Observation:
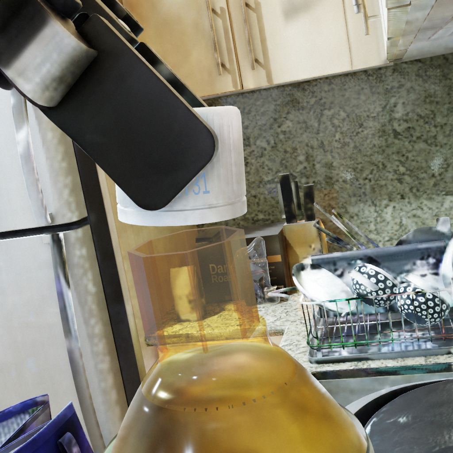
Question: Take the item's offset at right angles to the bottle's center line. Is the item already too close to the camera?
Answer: No
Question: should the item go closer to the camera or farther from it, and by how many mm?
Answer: closer to the camera, 8.9 mm
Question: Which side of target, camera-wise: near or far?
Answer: Far.
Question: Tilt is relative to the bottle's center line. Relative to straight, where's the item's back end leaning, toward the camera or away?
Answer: It's leaning toward the camera.
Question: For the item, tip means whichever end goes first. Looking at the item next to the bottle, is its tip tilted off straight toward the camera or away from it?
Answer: Its tip is tilted off away from the camera.
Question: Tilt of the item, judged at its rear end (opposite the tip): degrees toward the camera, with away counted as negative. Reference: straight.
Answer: 2°
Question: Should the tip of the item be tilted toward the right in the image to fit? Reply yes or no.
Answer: yes
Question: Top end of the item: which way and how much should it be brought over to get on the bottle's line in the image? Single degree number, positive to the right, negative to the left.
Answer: -6°
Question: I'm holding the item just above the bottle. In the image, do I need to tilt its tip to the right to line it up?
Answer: Yes
